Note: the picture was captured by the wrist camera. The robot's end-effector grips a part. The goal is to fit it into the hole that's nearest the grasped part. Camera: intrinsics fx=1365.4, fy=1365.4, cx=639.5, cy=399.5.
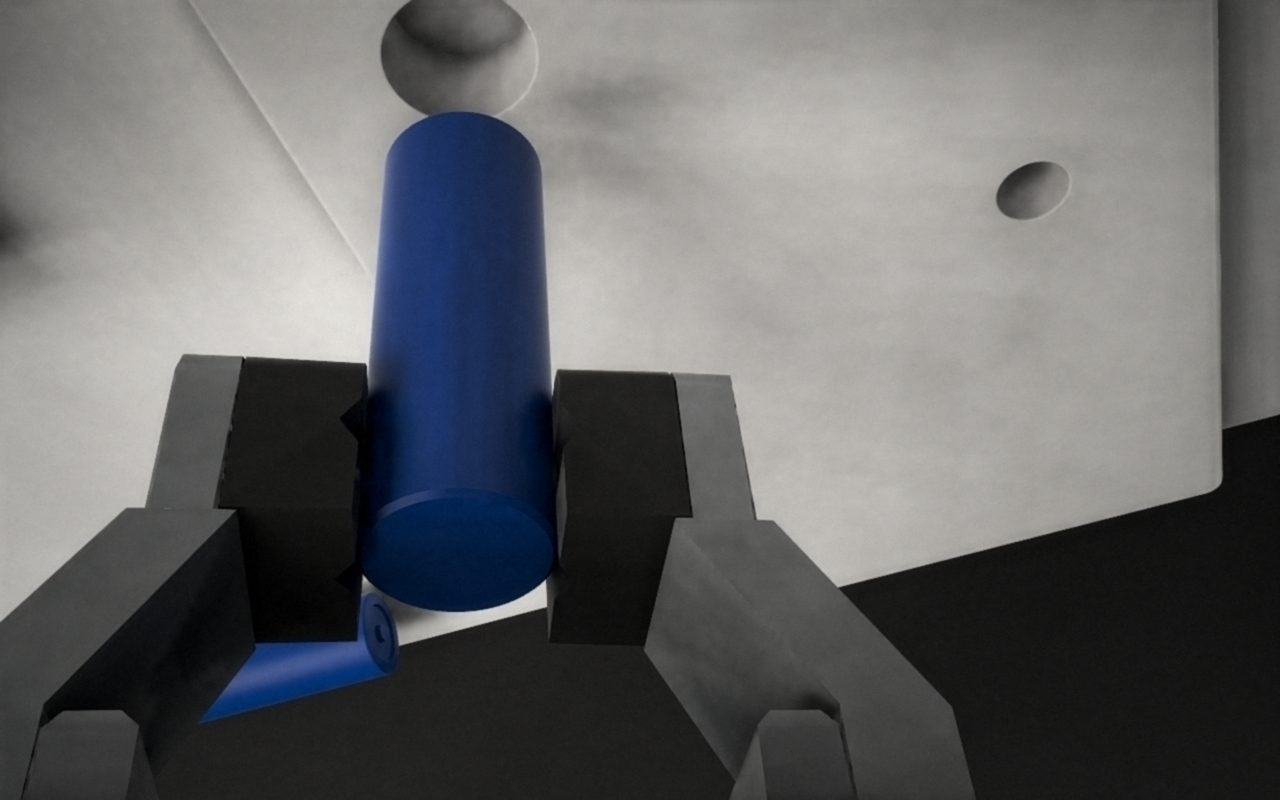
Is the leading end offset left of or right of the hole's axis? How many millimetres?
0.4 mm right

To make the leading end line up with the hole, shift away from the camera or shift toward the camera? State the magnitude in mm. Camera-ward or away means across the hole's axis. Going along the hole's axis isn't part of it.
3.3 mm toward

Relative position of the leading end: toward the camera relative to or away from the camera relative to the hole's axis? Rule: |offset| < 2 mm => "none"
Away

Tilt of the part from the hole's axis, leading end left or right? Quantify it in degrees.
0.5° right

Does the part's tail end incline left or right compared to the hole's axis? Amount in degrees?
0.5° left

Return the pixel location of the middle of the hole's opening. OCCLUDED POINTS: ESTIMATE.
(459, 58)

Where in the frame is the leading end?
(463, 173)

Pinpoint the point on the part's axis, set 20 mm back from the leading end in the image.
(461, 306)

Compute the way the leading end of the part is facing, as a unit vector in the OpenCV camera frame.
[-0.08, -0.73, 0.68]

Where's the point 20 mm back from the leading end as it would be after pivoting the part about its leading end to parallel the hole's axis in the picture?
(463, 306)

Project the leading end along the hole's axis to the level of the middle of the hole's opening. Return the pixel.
(463, 84)

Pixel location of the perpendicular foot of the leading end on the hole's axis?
(459, 147)
